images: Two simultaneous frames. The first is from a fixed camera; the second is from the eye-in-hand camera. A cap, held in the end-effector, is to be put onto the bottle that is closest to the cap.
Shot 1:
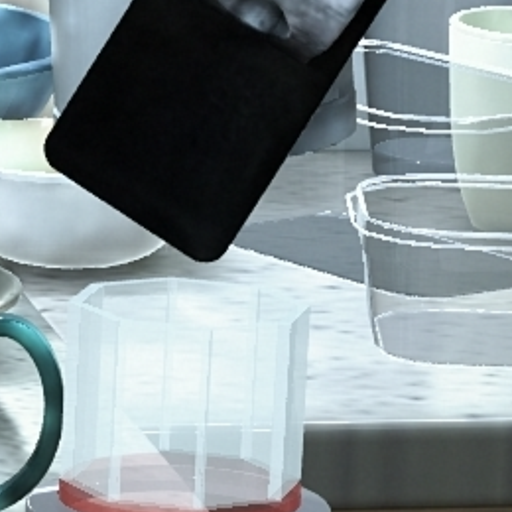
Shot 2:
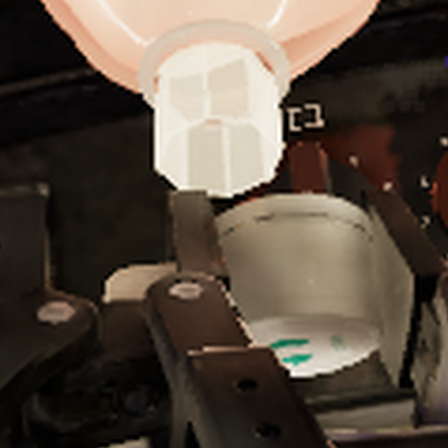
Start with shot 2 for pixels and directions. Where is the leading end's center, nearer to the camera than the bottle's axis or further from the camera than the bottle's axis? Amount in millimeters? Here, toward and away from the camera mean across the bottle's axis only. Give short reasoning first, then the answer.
Shot 2: leading end at (287, 235), bottle at (217, 158)
Shot 1: leading end at (206, 139), bottle at (190, 301)
Let g be the gap along the axis, d the offset away from shot 2's camera, and s the offset to the right in shot 2
s ≈ 12.2 mm
In shot 2 it looks 15.0 mm out along the axis: 0.77 g + 0.63 d - 0.03 s = 15.0
In shot 1 it looks 1.1 mm across the axis (right is positive): -1.0 d + 0.06 s = 1.1
Solving: g = 20.3 mm, d = -0.4 mm
Final answer: Nearer, 0.4 mm
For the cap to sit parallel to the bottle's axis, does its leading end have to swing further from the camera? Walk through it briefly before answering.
Leading end at (287, 235)
20 mm back along its center line: (297, 333)
If it were straight, that would be at (295, 329)
The difference has a component of 5.2 px further from the camera
At about 2.66 px/mm, that's 5.2 / 2.66 = 2.0 mm
Its rear end leans asin(2.0 / 20) = 6° that way, so its leading end points nearer to the camera
Final answer: Yes
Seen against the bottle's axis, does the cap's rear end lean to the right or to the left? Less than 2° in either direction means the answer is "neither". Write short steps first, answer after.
Leading end at (287, 235)
20 mm back along its center line: (297, 333)
If it were straight, that would be at (295, 329)
The difference has a component of 1.5 px to the right
At about 5.72 px/mm, that's 1.5 / 5.72 = 0.3 mm
Its rear end leans asin(0.3 / 20) = 1° that way, so its leading end points to the left
Final answer: neither
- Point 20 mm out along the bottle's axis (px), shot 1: (197, 118)
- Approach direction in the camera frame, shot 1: [-0.04, 0.97, 0.24]
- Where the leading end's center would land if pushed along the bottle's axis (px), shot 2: (278, 152)
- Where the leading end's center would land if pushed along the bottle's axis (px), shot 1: (199, 327)
